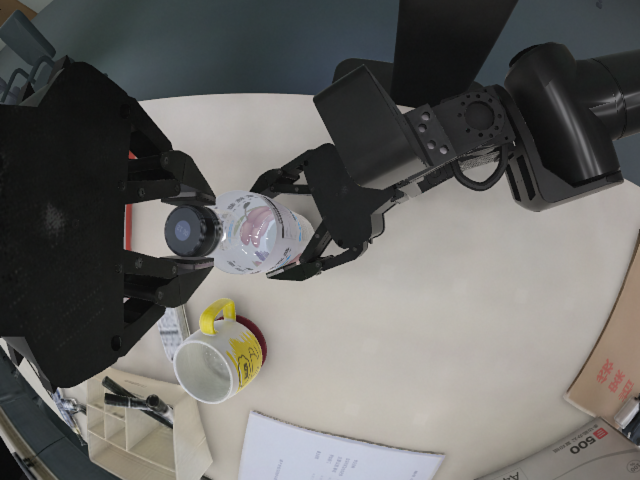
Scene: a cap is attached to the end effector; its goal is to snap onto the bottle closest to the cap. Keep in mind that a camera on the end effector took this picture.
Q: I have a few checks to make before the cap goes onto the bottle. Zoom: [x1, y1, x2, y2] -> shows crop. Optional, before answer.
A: [160, 170, 260, 270]
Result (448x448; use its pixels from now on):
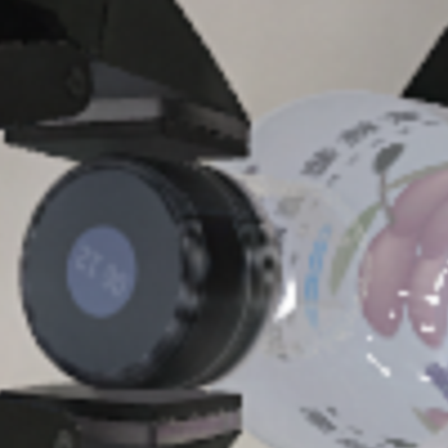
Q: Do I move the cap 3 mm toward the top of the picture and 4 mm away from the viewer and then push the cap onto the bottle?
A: Not yet. That move goes the wrong way. Move the cap 3 mm toward the top of the picture and 4 mm toward the viewer. Then slide it straight on.
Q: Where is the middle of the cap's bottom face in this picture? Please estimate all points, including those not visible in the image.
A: [186, 275]
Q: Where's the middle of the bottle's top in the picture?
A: [222, 259]
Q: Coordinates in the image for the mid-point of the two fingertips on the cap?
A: [160, 274]
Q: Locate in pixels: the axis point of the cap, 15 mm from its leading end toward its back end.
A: [125, 271]
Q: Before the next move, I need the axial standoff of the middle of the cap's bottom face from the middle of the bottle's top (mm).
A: 2 mm
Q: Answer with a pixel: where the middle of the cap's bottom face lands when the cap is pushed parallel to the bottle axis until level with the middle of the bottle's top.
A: [194, 276]
